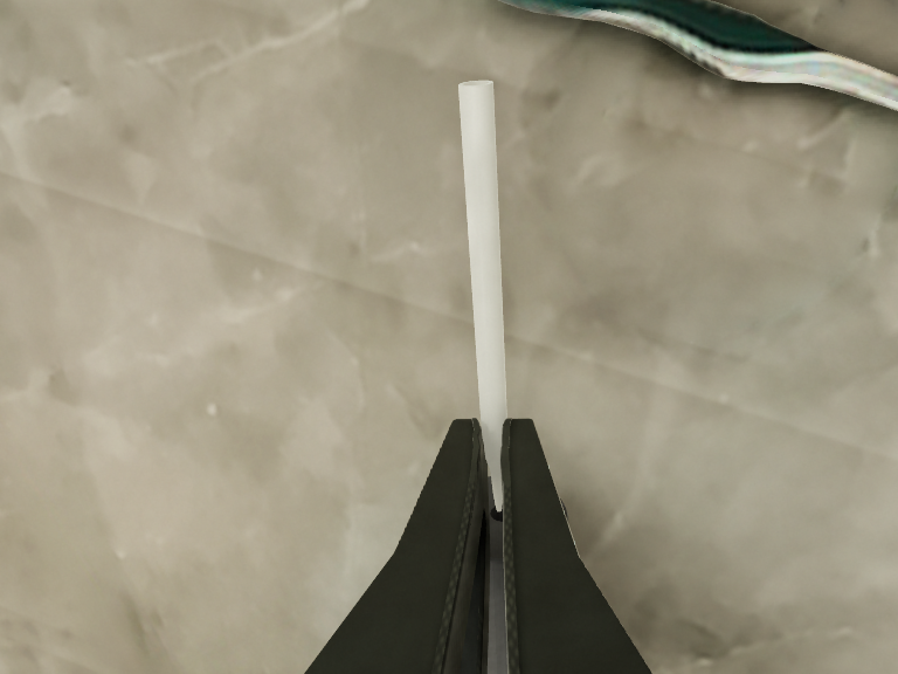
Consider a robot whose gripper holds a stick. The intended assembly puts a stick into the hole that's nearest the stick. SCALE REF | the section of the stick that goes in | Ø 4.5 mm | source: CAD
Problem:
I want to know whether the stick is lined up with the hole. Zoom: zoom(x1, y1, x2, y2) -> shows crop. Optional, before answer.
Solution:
zoom(360, 340, 630, 610)
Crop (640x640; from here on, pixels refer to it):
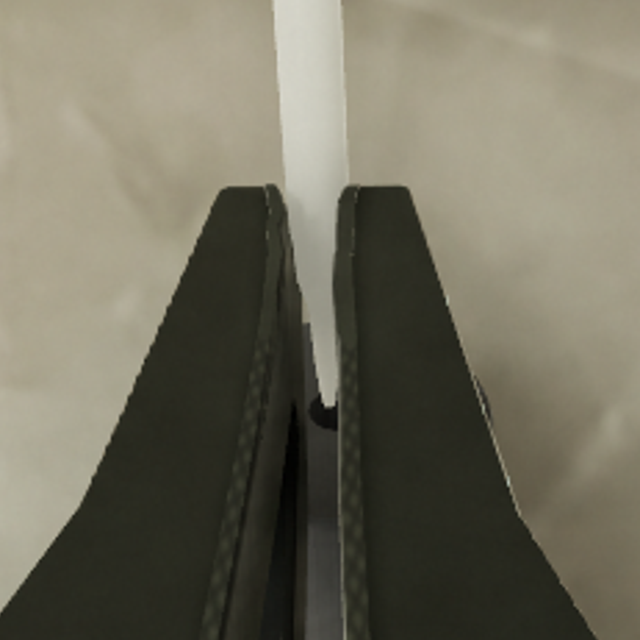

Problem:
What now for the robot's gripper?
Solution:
Tilt the stick's back end 7° farther from the camera, pivoting on its leading end. Shift the stick 0.8 mm right and 9.5 mm farther from the camera. Then guide it straight in.

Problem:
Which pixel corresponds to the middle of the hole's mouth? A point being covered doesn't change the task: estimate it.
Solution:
(338, 410)

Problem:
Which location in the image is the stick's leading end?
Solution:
(329, 405)

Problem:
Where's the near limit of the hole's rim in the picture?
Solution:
(339, 430)

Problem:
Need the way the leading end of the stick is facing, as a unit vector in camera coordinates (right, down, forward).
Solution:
[0.08, 0.87, 0.50]

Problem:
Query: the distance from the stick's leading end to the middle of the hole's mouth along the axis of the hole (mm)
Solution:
8.2

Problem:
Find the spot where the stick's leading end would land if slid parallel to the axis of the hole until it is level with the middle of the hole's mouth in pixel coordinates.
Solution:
(332, 485)

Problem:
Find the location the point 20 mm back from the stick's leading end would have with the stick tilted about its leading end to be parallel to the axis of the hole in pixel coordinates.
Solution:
(321, 189)

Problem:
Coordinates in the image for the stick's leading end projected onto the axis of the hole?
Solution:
(336, 333)

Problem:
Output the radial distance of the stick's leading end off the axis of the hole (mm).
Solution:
9.5
